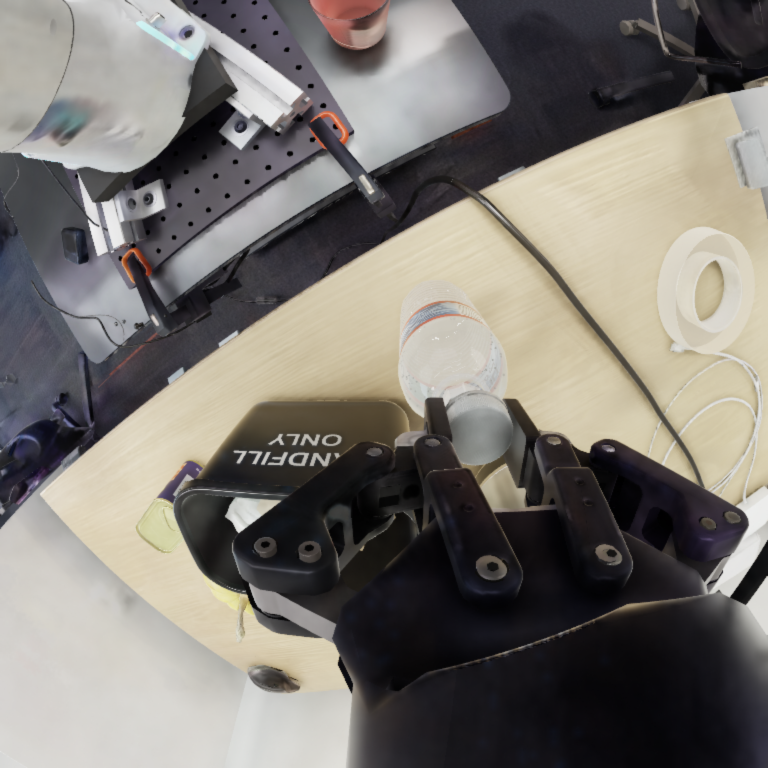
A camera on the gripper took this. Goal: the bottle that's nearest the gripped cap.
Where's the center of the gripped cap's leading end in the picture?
(474, 421)
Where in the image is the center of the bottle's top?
(464, 411)
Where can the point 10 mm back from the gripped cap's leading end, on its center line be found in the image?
(478, 434)
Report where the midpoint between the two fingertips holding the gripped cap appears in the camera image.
(470, 418)
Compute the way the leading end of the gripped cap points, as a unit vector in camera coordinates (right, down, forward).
[0.04, -0.42, 0.91]
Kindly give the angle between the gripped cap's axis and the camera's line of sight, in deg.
32
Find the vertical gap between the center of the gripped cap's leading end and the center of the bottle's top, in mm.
28.1
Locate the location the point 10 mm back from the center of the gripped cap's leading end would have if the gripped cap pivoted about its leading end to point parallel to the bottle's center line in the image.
(478, 434)
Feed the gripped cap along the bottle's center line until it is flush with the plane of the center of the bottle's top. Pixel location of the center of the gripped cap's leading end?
(465, 391)
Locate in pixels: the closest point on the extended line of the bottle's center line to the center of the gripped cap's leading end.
(473, 444)
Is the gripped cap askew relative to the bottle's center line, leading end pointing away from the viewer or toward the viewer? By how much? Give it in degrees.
0°
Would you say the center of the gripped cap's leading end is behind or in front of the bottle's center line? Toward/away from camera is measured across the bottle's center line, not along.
In front
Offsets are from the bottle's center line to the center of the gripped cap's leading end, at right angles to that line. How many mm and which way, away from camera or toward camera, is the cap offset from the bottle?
10.6 mm toward the camera.
